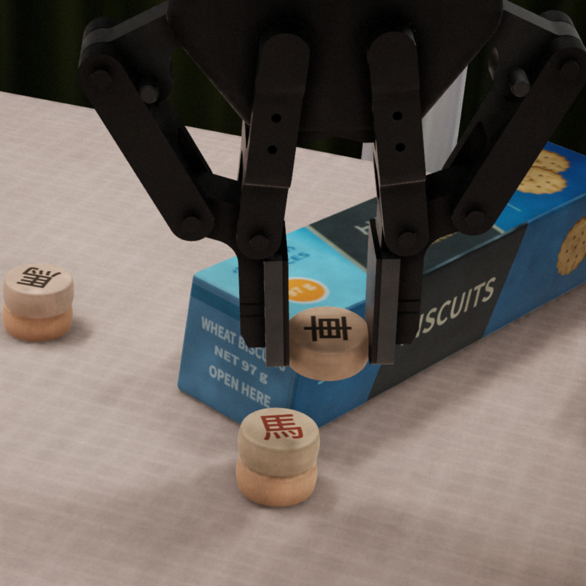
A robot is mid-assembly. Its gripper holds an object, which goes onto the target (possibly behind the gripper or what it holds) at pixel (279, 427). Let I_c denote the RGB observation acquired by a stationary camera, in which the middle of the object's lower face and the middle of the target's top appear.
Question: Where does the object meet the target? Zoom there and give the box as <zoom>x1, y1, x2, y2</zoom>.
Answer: <zoom>180, 280, 420, 520</zoom>
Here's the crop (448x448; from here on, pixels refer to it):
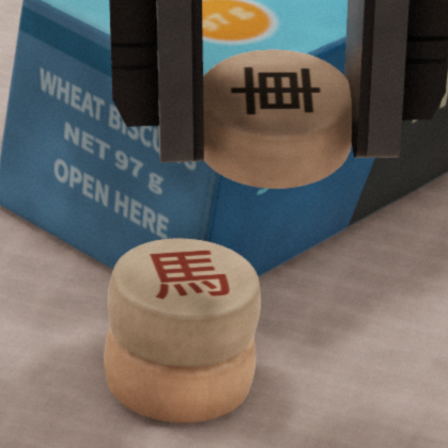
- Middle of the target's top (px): [186, 274]
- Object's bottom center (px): [273, 145]
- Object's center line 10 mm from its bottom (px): [275, 93]
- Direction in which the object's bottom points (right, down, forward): [-0.01, 0.83, 0.55]
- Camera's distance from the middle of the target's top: 48.1 cm
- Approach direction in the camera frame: [-0.07, 0.89, 0.46]
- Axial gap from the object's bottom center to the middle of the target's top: 31 mm
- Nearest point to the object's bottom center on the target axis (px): [199, 111]
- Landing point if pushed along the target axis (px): [258, 310]
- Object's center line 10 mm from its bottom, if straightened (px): [278, 89]
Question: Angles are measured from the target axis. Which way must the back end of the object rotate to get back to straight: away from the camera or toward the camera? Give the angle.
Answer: Away from the camera, 6°
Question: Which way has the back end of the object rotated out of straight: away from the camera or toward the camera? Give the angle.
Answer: Toward the camera, 6°
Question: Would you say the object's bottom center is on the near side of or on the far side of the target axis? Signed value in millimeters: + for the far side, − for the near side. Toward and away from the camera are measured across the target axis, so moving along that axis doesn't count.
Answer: -9
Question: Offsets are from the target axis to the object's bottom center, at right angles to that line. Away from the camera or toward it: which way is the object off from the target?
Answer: toward
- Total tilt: 7°
